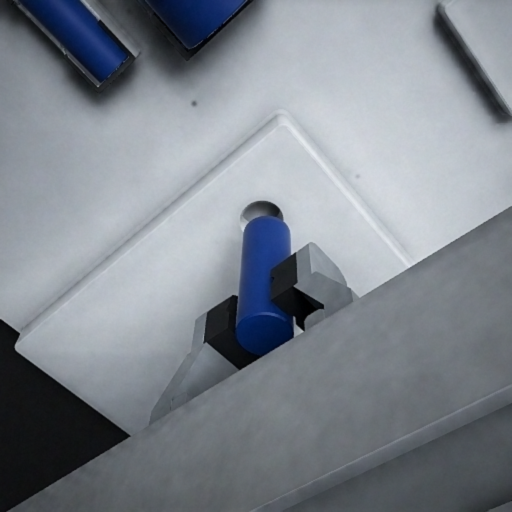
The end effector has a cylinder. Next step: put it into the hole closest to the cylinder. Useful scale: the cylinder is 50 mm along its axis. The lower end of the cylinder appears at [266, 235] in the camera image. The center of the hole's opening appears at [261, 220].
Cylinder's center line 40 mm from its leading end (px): [265, 312]
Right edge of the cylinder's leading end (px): [290, 233]
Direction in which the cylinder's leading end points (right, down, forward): [0.03, -0.59, 0.81]
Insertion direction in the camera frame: [-0.04, -0.49, 0.87]
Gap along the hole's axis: 27.4 mm
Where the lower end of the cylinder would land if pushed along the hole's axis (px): [263, 202]
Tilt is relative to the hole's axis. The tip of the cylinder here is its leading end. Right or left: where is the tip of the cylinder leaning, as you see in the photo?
right
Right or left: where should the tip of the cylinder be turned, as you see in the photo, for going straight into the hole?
left
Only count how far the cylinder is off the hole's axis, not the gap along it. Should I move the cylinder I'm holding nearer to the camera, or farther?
I should move it farther.
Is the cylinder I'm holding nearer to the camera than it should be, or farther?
It's nearer than it should be.
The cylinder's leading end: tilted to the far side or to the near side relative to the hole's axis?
Near side
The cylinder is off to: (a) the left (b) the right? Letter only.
b
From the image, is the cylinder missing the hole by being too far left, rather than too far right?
No
